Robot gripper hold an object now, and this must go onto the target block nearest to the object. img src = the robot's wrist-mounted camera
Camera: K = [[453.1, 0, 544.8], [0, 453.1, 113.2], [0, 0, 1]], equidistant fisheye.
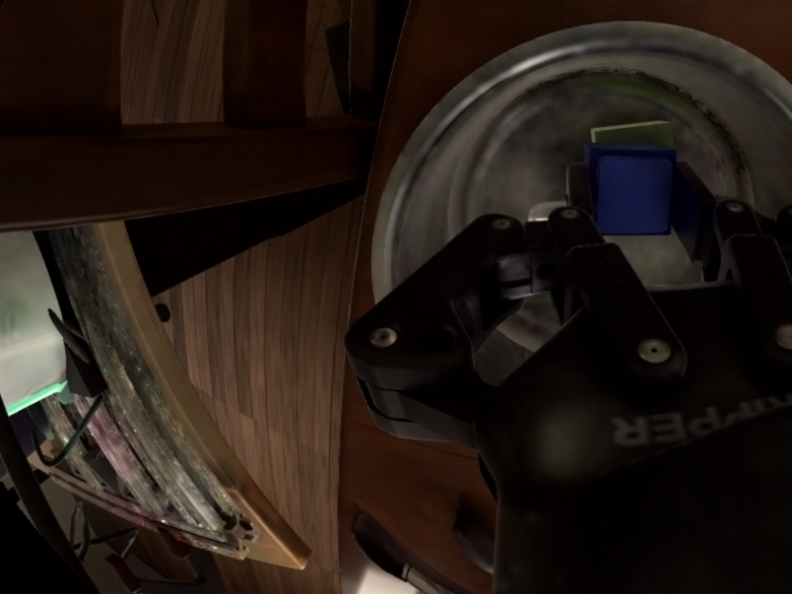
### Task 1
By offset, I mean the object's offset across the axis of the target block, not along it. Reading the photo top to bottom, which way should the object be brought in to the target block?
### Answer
Toward the top

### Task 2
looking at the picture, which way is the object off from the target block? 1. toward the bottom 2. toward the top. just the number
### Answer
1

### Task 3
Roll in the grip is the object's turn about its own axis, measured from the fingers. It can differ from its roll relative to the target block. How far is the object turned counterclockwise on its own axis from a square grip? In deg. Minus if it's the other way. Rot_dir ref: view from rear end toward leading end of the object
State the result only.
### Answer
-1.3

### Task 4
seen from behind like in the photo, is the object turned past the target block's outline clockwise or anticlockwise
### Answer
clockwise

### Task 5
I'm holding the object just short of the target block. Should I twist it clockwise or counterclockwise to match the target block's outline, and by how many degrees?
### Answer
Counterclockwise, 8.1 degrees.
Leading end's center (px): (622, 182)
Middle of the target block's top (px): (637, 166)
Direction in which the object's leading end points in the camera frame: [-0.02, -0.04, 1.00]
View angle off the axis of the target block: 13.5°
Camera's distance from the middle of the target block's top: 18.2 cm
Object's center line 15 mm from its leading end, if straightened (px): (628, 190)
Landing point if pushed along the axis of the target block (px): (621, 181)
